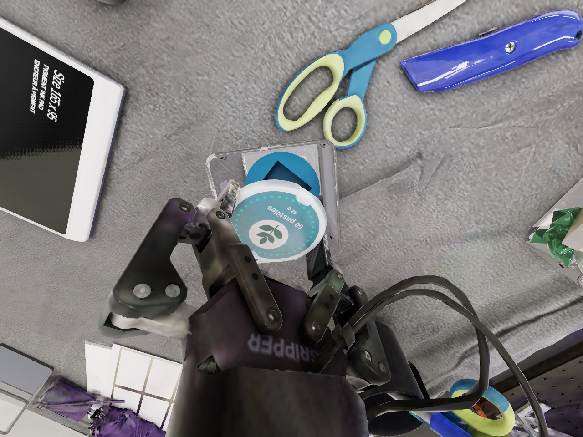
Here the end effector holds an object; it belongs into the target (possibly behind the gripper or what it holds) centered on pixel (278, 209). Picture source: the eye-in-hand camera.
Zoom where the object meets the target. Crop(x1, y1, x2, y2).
crop(170, 100, 410, 340)
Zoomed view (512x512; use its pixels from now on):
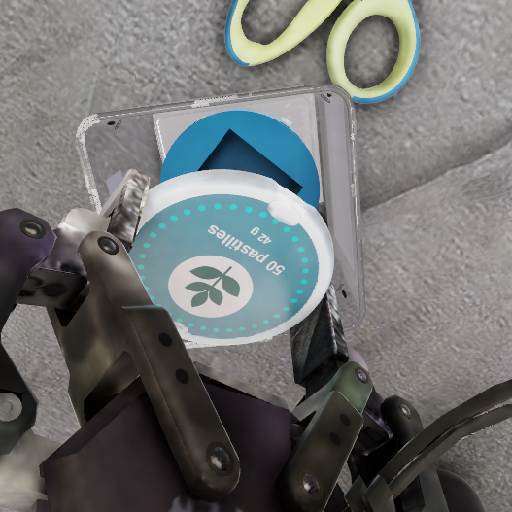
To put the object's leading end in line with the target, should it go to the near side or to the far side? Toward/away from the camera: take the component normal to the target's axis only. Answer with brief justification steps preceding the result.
Leading end at (224, 264), target at (230, 232)
Gap along the axis ≈ 17.9 mm
Pushed straight in, it lands at (228, 245)
Its miss has a component of 12.5 px to the far side
Scale that way ≈ 2.39 px/mm
Offset = 12.5 / 2.39 = 5.2 mm
Answer: Near side
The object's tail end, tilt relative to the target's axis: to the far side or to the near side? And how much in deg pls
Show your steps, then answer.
If it were straight, the object would be seen about 26° from end-on
It's seen about 40° from end-on
Its tail end leans 40 - 26 = 14° to the far side, so its leading end points to the near side
Answer: Far side, 14°
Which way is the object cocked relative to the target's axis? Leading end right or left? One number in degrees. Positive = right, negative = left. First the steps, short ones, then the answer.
Leading end at (224, 264)
10 mm back along its center line: (223, 283)
If it were straight, that would be at (221, 277)
The difference has a component of 3.8 px right
At about 2.94 px/mm, that's 3.8 / 2.94 = 1.3 mm
Its tail end leans asin(1.3 / 10) = 7° that way, so its leading end points left
Answer: -7
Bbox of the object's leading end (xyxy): [112, 168, 333, 338]
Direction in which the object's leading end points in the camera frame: [-0.03, -0.63, 0.78]
